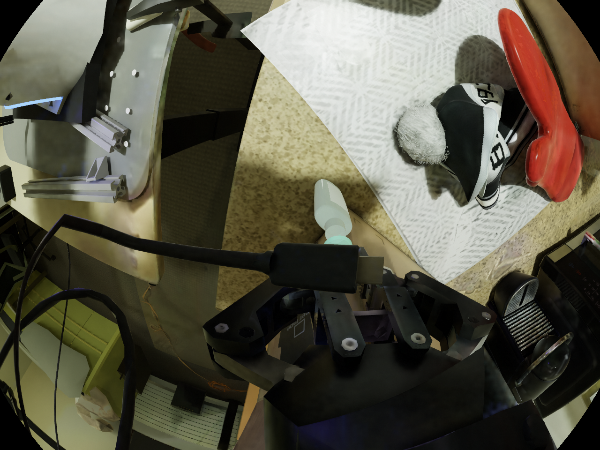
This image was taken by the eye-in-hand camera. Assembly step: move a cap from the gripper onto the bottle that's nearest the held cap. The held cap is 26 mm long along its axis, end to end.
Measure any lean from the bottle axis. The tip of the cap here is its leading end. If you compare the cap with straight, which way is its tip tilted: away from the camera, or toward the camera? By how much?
Toward the camera, 9 degrees
